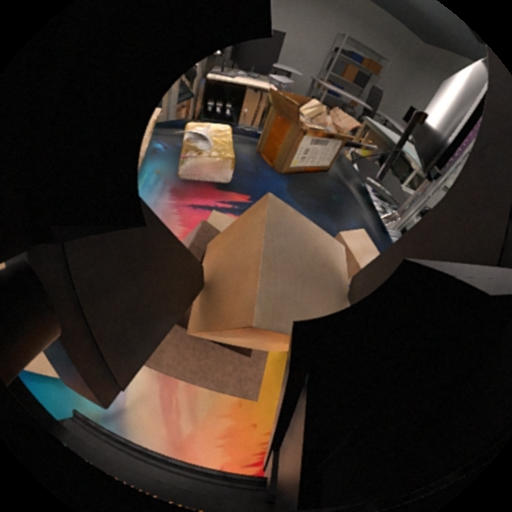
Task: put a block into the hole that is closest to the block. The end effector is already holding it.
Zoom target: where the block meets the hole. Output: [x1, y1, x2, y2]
[120, 170, 360, 410]
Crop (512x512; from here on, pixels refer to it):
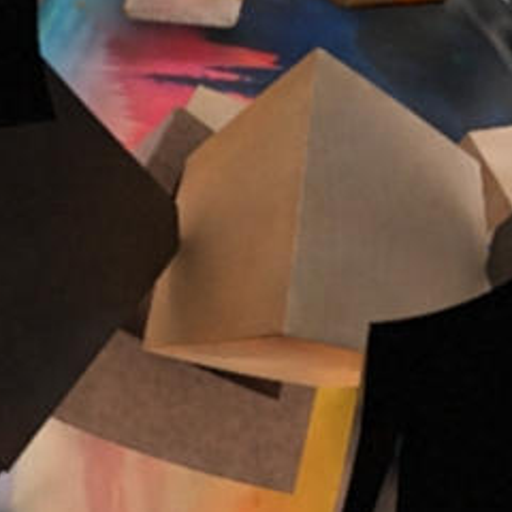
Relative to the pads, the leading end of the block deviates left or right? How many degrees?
40° left
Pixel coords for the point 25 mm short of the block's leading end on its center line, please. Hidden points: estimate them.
(308, 260)
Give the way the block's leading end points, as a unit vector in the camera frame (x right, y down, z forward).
[-0.60, 0.34, 0.72]
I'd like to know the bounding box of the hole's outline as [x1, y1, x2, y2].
[113, 164, 313, 401]
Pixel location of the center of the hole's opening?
(230, 285)
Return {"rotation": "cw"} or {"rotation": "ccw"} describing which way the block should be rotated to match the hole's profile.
{"rotation": "cw"}
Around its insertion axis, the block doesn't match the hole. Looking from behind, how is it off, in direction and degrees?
Counter-clockwise by 10°
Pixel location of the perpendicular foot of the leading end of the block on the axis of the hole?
(253, 277)
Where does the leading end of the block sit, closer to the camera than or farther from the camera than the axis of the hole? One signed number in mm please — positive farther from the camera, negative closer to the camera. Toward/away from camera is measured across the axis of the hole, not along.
0.1
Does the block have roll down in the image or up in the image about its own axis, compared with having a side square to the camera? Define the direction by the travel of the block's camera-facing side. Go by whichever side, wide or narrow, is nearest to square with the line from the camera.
Up
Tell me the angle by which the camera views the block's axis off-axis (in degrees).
35
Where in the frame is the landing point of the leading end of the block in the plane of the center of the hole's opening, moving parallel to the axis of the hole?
(230, 285)
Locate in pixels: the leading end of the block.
(254, 278)
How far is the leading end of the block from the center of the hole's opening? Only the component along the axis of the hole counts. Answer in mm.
12.4 mm
